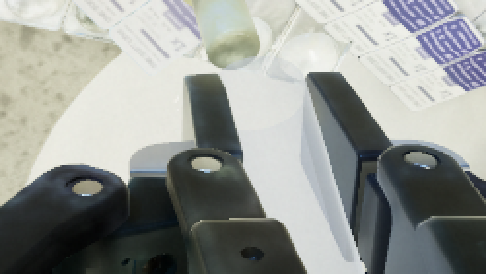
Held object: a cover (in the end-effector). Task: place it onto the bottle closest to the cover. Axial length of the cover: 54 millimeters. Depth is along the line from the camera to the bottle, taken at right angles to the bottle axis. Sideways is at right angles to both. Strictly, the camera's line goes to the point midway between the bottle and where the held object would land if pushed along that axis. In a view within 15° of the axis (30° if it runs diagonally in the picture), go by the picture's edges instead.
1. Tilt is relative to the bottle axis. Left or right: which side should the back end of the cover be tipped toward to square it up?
Right
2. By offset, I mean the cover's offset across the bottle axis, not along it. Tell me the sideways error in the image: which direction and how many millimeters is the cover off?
Right, 1 mm
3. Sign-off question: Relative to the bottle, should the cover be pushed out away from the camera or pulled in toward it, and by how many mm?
In toward the camera, 2 mm
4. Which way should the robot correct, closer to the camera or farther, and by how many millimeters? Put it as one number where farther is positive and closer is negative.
-2 mm
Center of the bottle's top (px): (234, 51)
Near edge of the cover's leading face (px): (244, 57)
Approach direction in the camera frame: [-0.06, -0.64, 0.76]
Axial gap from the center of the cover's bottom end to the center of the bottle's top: 13 mm
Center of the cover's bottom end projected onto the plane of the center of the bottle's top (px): (243, 56)
